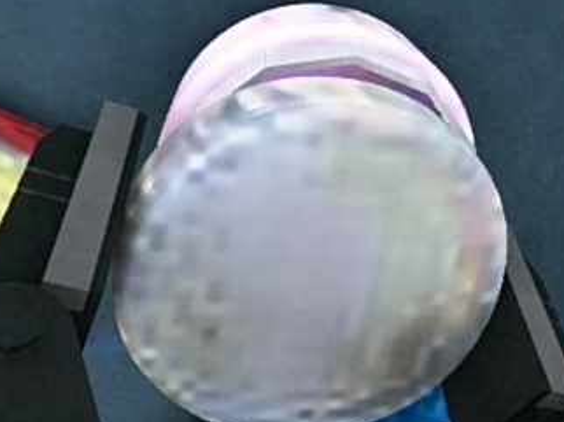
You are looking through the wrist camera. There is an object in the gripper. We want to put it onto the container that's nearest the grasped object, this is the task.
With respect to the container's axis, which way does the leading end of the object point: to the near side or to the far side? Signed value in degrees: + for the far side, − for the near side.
0
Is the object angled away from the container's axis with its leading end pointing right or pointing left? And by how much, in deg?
4 deg left
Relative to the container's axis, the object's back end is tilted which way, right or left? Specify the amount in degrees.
4 deg right
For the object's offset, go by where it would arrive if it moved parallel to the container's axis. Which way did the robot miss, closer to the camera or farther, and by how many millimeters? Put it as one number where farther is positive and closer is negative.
+2 mm
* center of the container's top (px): [327, 207]
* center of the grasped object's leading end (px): [308, 253]
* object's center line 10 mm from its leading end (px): [318, 290]
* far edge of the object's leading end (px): [335, 390]
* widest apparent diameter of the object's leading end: 374 px
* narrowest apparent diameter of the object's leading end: 316 px
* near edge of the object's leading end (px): [273, 78]
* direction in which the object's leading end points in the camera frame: [-0.15, -0.40, 0.90]
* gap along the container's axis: 9 mm
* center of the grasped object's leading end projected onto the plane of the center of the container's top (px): [303, 223]
